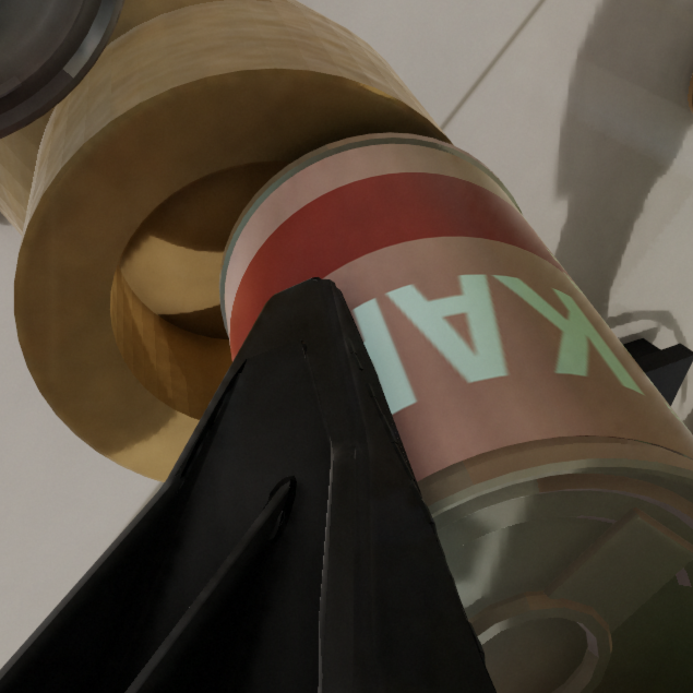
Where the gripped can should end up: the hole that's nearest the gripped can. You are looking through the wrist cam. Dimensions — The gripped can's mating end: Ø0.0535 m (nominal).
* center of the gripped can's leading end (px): (376, 278)
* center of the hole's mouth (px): (267, 302)
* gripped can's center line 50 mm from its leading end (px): (457, 471)
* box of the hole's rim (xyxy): [110, 161, 415, 428]
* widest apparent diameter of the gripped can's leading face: 314 px
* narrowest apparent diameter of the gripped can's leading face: 267 px
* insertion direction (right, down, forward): [-0.20, -0.41, 0.89]
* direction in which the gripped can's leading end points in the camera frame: [-0.18, -0.41, 0.89]
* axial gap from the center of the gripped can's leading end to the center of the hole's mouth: 11.0 mm
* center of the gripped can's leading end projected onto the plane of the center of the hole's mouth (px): (362, 248)
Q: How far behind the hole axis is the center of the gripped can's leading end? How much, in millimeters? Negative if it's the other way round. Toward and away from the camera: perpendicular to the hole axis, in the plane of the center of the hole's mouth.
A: -3.8
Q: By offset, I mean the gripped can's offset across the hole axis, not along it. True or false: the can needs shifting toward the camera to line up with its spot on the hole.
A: False
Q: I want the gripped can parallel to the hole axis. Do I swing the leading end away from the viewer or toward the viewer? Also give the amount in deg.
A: toward, 1°
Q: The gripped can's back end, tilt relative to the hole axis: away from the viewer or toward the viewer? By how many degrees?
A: toward, 1°
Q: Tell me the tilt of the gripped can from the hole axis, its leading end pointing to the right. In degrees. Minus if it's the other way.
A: 1
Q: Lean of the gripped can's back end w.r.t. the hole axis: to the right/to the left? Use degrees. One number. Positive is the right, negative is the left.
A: -1
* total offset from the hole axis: 19.8 mm
